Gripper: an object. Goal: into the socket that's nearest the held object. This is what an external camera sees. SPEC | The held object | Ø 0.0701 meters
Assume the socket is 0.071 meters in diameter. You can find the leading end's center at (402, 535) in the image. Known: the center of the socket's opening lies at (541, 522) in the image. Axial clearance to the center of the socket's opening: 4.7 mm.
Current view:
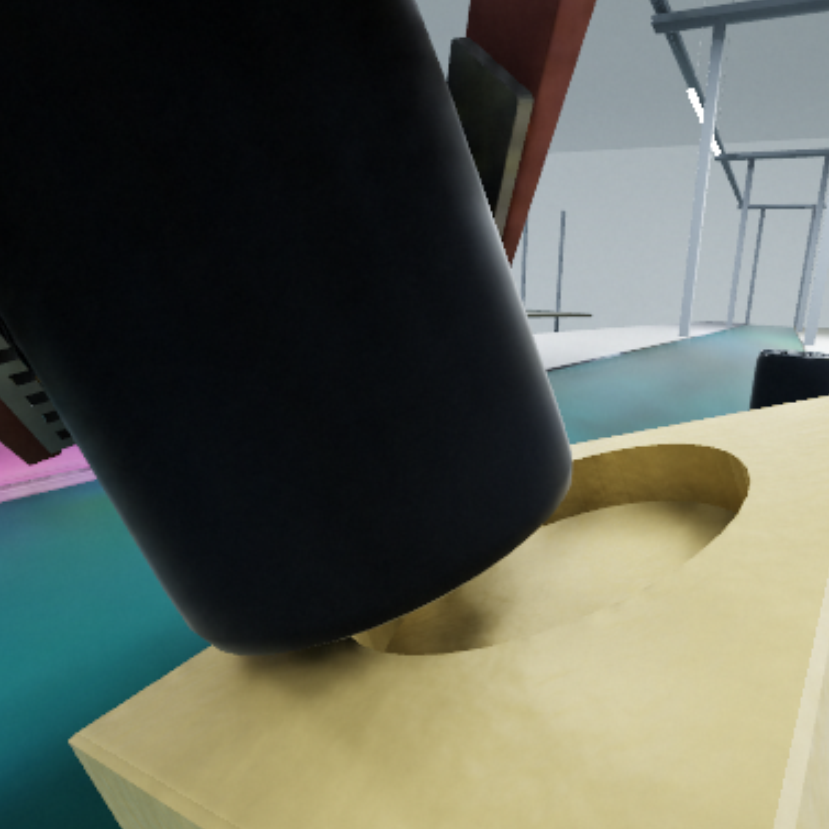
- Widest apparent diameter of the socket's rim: 429 px
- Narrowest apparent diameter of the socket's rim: 153 px
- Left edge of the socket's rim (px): (345, 607)
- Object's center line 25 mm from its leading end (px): (346, 411)
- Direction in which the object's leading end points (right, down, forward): [0.33, 0.91, 0.26]
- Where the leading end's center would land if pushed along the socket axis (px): (412, 557)
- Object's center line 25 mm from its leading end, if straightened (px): (348, 410)

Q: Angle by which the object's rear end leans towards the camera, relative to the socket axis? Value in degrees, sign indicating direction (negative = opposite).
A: 4

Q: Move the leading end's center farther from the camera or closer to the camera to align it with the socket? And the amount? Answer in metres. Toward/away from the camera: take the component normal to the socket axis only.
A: 0.011 m closer

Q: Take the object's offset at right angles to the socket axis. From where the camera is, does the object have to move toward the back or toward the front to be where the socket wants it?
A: front
